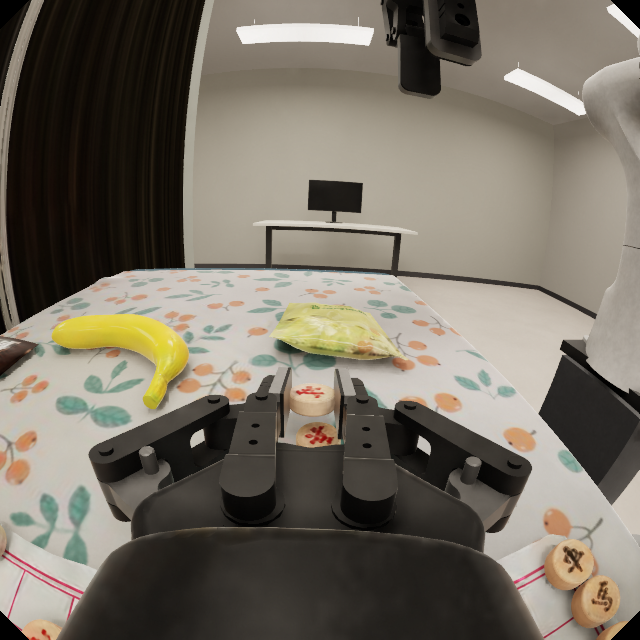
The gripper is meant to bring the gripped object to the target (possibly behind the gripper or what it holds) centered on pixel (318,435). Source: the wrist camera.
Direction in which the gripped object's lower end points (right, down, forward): [-0.03, 0.99, 0.16]
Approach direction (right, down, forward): [-0.05, 0.93, 0.36]
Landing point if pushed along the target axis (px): (311, 428)

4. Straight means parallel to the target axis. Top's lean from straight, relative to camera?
12° away from the camera.

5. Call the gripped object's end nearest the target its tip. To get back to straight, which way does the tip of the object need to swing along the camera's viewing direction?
Away from the camera

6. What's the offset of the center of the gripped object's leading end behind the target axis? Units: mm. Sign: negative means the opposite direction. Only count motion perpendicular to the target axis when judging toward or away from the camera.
4.9

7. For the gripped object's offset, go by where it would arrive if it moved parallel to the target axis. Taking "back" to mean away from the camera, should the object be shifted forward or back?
forward
